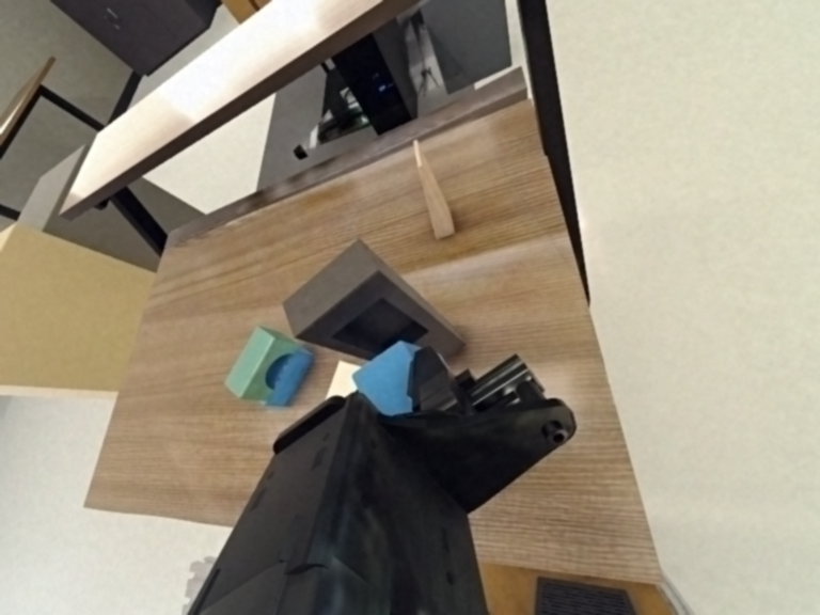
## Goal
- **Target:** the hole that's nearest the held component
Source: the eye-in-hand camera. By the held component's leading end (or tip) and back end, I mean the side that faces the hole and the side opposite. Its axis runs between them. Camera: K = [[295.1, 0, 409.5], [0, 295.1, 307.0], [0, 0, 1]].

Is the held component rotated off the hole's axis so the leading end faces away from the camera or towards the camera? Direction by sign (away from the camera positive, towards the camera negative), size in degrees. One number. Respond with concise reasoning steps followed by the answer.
If it were straight, the held component would be seen about 69° from end-on
It's seen about 75° from end-on
Its back end leans 75 - 69 = 6° away from the camera, so its leading end points towards the camera
Answer: -6
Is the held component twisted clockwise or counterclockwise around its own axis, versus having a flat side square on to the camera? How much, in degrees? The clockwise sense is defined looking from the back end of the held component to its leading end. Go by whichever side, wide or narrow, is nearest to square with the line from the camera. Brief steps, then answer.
Across its leading end, its midline runs from (380, 376) to (423, 347)
Square to the camera, that would run from (377, 375) to (425, 348)
So it's rolled about 18° counterclockwise
Answer: Counterclockwise, 18 degrees
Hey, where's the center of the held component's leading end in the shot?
(401, 362)
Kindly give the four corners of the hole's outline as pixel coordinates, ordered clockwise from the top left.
(330, 337), (381, 297), (429, 331), (391, 359)
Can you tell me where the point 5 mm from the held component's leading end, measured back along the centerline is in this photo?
(406, 370)
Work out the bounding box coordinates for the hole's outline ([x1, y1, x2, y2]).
[330, 297, 429, 359]
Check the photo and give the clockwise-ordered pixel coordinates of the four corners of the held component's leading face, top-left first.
(349, 374), (401, 338), (439, 353), (402, 378)
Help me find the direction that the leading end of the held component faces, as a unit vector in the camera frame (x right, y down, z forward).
[-0.48, -0.78, 0.40]
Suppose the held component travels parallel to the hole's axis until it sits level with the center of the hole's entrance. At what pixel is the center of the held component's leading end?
(386, 334)
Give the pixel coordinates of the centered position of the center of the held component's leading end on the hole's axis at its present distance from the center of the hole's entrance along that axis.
(402, 361)
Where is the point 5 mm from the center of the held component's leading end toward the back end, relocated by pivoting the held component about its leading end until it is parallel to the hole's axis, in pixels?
(406, 369)
